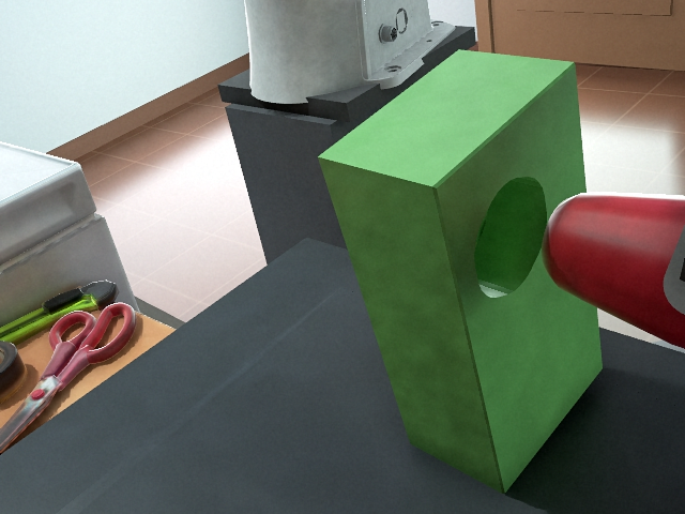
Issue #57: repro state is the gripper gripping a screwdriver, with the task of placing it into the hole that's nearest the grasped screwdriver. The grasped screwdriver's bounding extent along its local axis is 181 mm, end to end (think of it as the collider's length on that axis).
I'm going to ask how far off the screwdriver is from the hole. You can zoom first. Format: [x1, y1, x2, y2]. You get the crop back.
[380, 140, 670, 430]
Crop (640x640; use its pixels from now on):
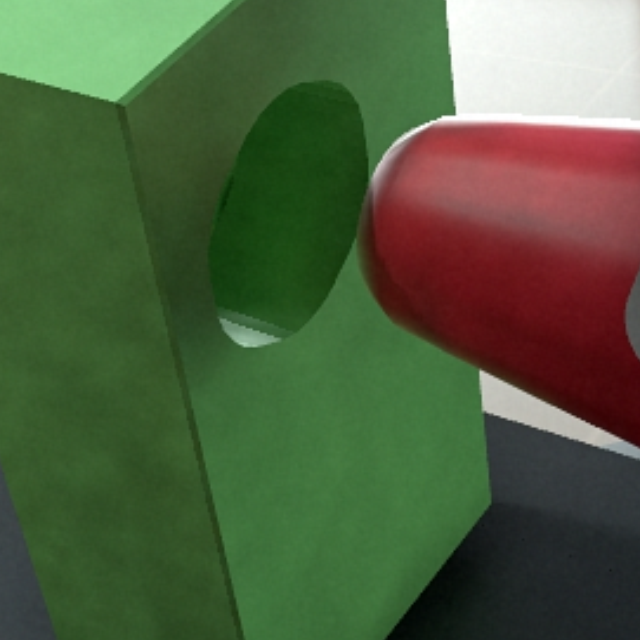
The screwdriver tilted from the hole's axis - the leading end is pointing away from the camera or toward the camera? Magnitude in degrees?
0°
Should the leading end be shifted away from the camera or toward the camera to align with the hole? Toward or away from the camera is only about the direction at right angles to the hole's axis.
Away
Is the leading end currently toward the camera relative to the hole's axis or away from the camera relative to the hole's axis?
Toward
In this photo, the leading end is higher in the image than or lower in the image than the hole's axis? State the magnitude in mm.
Higher, 3.1 mm
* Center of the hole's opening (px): (292, 215)
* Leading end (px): (390, 210)
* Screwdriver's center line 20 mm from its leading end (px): (591, 261)
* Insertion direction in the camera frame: [-0.70, -0.26, 0.66]
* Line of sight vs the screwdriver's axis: 63°
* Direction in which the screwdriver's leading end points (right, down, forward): [-0.71, -0.24, 0.67]
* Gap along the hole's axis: 10.9 mm
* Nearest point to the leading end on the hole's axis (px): (387, 242)
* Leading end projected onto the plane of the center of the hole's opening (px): (294, 184)
